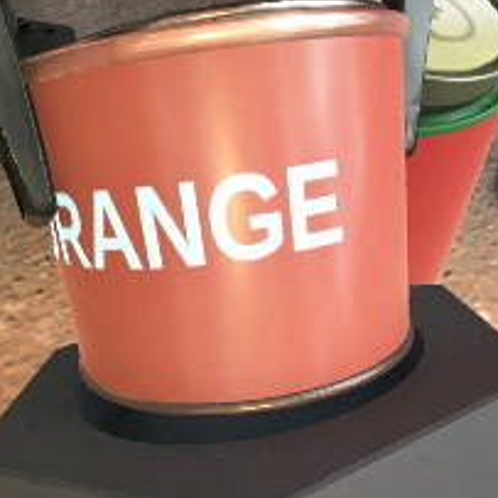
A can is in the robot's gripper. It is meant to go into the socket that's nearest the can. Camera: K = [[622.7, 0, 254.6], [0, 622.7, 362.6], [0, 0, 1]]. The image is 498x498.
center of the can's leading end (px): [245, 340]
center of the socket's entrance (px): [246, 356]
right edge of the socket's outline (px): [416, 325]
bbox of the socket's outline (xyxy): [74, 301, 424, 444]
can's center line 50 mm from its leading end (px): [218, 123]
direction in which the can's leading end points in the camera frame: [0.11, 0.92, 0.38]
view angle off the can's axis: 70°
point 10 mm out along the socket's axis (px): [239, 318]
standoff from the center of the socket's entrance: 4.3 mm
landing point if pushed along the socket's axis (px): [248, 356]
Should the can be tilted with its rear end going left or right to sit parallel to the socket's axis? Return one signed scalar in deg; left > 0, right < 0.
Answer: +3
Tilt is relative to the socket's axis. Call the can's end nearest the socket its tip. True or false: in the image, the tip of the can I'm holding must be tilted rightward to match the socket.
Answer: True
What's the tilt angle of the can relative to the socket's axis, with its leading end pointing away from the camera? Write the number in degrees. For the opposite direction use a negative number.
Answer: +1
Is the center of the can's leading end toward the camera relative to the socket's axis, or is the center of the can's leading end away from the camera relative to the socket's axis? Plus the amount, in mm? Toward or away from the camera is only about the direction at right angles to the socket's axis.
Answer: away, 0.1 mm
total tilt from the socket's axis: 4°
